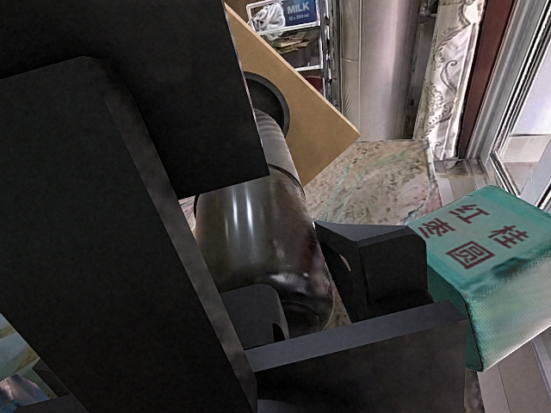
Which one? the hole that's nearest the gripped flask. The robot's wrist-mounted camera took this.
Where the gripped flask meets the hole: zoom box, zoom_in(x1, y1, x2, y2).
zoom_in(90, 0, 410, 320)
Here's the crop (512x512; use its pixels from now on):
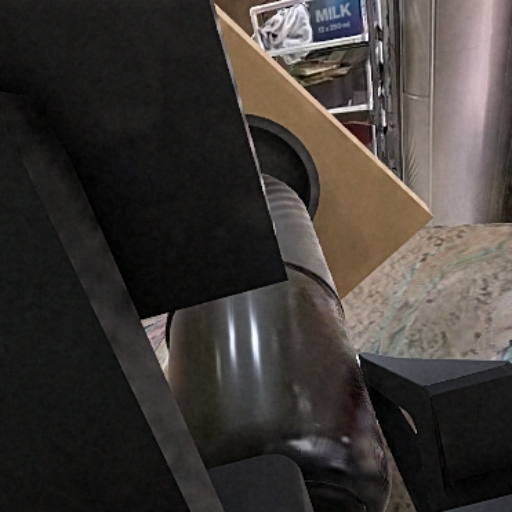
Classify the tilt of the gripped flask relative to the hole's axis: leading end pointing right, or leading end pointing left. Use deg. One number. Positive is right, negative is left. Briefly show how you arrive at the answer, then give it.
Leading end at x=245, y=238
50 mm back along its center line: x=251, y=283
If it were straight, that would be at x=245, y=288
The difference has a component of 6.0 px right
At about 1.99 px/mm, that's 6.0 / 1.99 = 3.0 mm
Its tail end leans asin(3.0 / 50) = 3° that way, so its leading end points left
Final answer: -3
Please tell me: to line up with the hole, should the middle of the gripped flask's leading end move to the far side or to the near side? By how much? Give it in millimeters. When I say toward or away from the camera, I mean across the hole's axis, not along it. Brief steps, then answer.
Leading end at x=245, y=238, hole at x=243, y=195
Gap along the axis ≈ 29.8 mm
Pushed straight in, it lands at x=245, y=214
Its miss has a component of 18.7 px to the far side
Scale that way ≈ 1.47 px/mm
Offset = 18.7 / 1.47 = 12.7 mm
Final answer: near side, 12.7 mm
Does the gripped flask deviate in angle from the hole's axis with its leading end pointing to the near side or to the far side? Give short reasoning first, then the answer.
If it were straight, the gripped flask would be seen about 30° from end-on
It's seen about 27° from end-on
Its tail end leans 30 - 27 = 3° to the near side, so its leading end points to the far side
Final answer: far side
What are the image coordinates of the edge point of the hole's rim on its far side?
x=243, y=252
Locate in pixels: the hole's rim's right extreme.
x=310, y=198
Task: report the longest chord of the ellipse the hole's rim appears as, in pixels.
137 px
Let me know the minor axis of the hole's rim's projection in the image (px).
126 px
